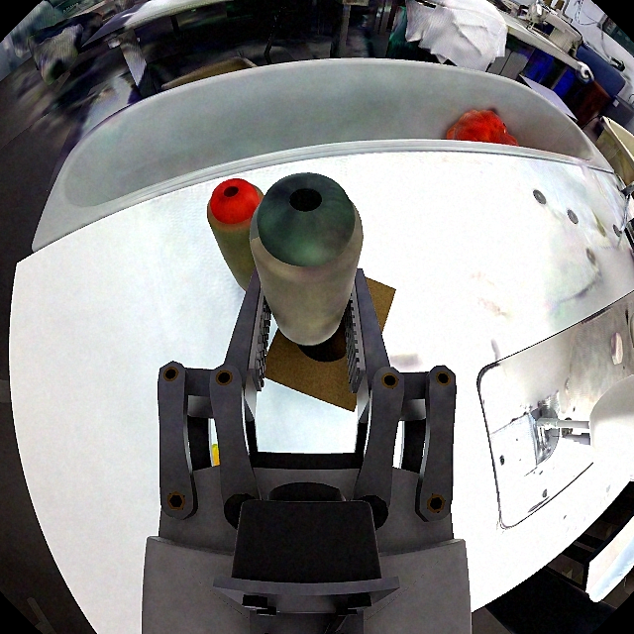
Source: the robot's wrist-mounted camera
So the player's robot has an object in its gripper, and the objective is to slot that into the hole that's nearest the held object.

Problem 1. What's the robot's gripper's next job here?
Shift the object 11.3 mm to the right and 7.4 mm toward the bottom of the picture. Then guide it straight in.
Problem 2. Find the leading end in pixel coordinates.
(308, 315)
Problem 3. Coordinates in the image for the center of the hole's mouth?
(326, 329)
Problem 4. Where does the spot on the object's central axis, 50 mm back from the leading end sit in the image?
(307, 287)
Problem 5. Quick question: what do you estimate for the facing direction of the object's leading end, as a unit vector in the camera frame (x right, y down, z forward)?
[-0.02, 0.24, 0.97]
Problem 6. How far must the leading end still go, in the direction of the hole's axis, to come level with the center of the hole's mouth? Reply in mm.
Unclear from nearly end-on: about 0 to 17 mm. A look from the side would settle it.
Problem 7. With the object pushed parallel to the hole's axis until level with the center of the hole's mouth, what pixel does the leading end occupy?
(308, 318)
